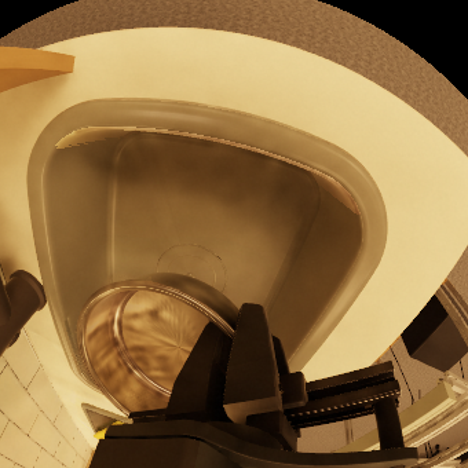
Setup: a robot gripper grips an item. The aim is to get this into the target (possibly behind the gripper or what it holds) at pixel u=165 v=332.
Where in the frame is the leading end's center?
(179, 346)
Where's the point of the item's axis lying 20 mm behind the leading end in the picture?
(164, 367)
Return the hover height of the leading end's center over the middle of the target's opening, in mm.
11
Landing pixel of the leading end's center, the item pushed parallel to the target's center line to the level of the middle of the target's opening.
(184, 332)
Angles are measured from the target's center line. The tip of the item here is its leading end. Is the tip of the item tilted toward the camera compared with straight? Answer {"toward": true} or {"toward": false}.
{"toward": false}
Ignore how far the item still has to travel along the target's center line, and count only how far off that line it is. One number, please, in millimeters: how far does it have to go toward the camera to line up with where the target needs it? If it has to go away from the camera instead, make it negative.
-7 mm
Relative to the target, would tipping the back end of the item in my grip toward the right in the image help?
Yes
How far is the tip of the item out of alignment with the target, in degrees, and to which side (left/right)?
12 degrees, right
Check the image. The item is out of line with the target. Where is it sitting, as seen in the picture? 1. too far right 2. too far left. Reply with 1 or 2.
1
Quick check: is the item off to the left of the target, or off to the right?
It's off to the right.
